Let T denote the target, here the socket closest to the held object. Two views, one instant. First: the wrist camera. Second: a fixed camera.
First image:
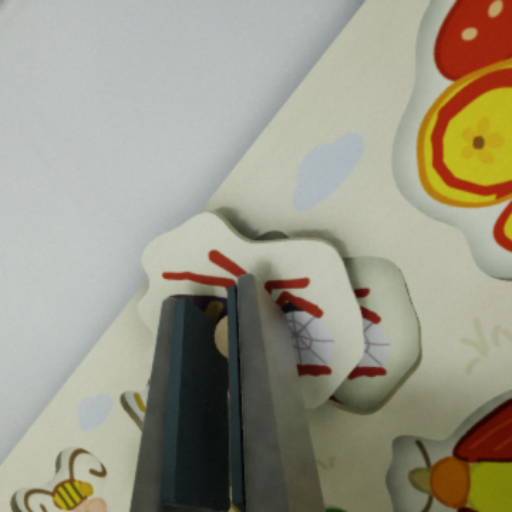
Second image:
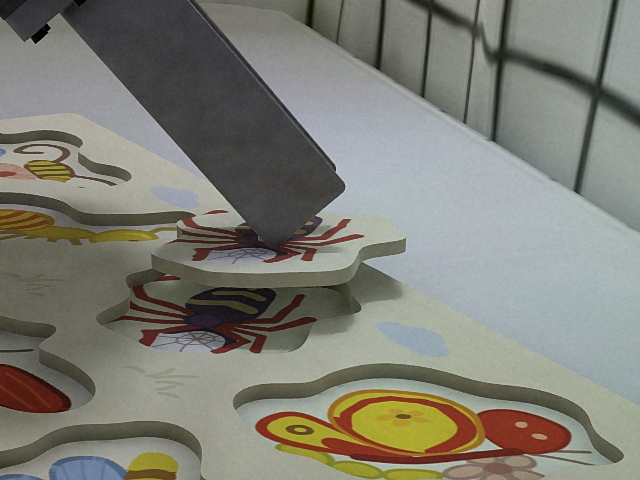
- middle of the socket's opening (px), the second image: (226, 302)
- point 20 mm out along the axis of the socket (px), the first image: (292, 364)

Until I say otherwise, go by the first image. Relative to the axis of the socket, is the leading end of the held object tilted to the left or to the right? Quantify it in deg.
1 degree right
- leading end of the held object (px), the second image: (273, 249)
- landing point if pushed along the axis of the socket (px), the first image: (244, 309)
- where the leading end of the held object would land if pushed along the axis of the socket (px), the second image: (272, 284)
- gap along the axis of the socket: 0.0089 m

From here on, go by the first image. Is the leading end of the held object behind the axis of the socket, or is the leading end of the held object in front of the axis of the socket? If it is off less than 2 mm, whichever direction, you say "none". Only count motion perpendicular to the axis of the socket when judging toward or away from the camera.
none

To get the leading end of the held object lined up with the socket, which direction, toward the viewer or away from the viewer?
away
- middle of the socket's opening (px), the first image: (297, 333)

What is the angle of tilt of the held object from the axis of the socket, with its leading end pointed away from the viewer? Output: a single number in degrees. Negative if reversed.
-4

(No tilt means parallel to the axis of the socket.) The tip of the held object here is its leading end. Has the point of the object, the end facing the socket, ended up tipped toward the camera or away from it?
Toward the camera
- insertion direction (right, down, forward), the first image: [0.31, -0.25, 0.92]
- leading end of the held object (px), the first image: (238, 319)
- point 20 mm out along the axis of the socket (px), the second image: (228, 221)

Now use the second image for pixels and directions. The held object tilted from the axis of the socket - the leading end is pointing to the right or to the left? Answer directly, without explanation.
right
